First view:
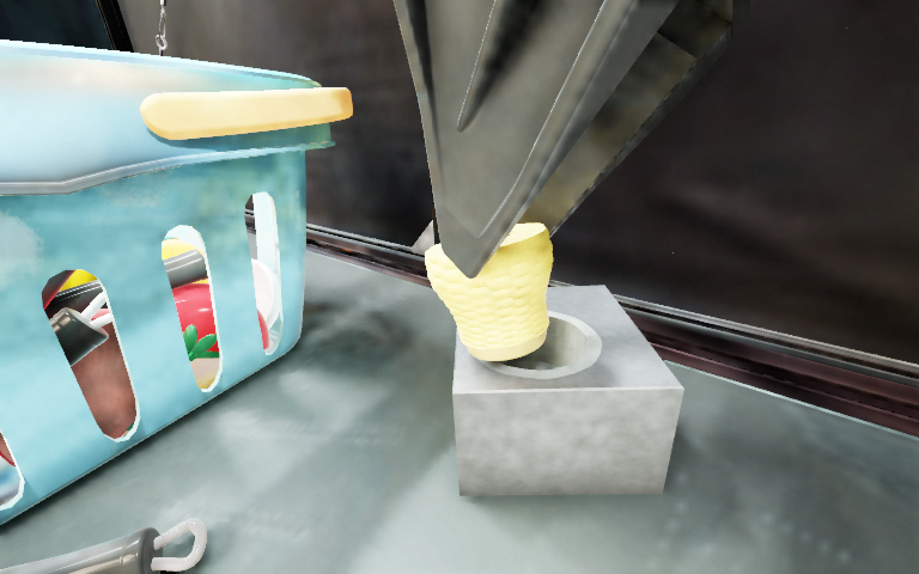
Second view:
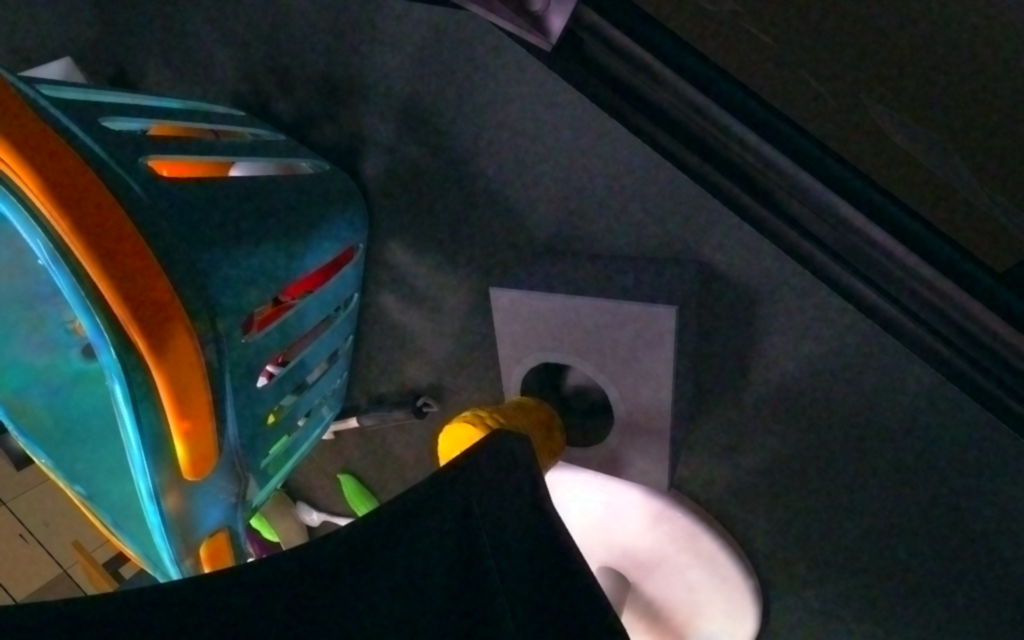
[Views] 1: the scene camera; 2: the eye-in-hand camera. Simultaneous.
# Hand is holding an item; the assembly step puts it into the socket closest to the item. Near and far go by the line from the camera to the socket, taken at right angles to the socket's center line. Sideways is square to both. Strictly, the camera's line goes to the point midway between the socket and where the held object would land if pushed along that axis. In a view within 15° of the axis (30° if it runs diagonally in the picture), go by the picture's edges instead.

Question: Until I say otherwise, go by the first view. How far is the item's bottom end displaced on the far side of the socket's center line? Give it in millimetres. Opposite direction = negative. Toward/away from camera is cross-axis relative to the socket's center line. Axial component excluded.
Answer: -10.2

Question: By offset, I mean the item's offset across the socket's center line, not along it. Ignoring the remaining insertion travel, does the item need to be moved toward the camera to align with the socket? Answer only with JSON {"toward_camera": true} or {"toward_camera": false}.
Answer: {"toward_camera": false}

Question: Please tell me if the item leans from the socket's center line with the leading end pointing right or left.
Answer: right

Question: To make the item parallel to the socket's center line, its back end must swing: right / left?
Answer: right

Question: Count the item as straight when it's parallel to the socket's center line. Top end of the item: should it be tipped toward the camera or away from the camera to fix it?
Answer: toward

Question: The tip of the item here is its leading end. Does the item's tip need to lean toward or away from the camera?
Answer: It needs to lean away from the camera.

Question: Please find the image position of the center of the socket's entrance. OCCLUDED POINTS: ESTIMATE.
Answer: [532, 338]

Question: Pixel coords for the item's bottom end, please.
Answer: [507, 343]

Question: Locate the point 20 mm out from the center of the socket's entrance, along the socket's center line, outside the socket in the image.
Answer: [533, 285]

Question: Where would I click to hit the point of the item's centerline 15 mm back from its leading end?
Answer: [497, 300]

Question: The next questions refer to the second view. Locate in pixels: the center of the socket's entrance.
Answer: [564, 406]

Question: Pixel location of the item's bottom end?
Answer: [539, 426]

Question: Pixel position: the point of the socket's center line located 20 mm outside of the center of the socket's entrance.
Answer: [541, 440]

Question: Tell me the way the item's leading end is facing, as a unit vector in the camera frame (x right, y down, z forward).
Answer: [0.64, -0.28, 0.71]

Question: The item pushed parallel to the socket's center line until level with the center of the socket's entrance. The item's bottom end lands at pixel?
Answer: [543, 420]

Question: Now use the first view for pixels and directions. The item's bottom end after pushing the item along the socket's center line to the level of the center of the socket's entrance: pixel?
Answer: [507, 353]
